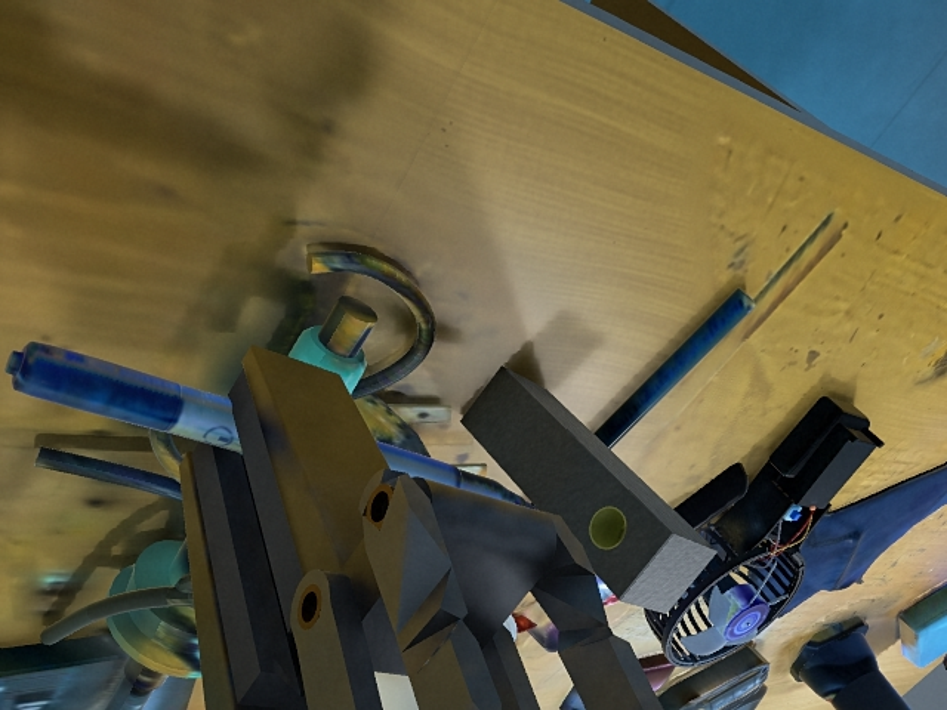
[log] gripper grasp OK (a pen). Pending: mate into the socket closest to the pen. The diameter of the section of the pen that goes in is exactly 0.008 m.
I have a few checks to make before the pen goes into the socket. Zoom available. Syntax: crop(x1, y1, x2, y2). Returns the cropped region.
crop(460, 440, 630, 610)
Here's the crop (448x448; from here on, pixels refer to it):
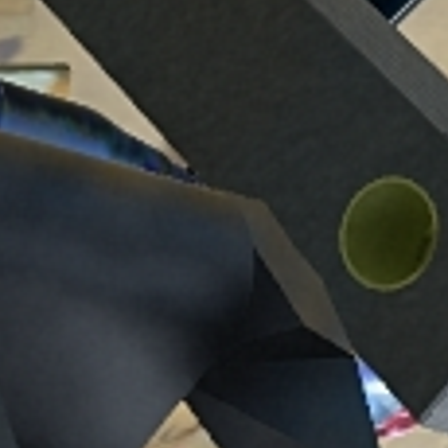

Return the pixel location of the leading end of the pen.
[202, 190]

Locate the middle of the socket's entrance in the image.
[388, 233]

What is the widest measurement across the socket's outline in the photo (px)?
104

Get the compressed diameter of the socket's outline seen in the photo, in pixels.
88

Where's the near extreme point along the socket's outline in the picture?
[430, 248]

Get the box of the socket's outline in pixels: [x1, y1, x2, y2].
[344, 181, 433, 285]

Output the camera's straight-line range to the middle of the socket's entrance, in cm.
24.4 cm

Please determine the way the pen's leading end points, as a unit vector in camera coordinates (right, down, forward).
[0.77, 0.31, 0.56]

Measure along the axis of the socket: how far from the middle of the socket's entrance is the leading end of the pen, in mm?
19.6 mm

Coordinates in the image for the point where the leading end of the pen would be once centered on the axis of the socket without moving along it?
[277, 191]

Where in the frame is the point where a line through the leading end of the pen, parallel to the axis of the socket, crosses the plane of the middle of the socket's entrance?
[315, 230]

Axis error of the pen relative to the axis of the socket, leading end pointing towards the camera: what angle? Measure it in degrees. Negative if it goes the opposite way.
11

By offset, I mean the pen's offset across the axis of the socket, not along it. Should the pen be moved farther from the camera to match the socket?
No

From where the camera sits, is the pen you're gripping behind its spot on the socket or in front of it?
Behind
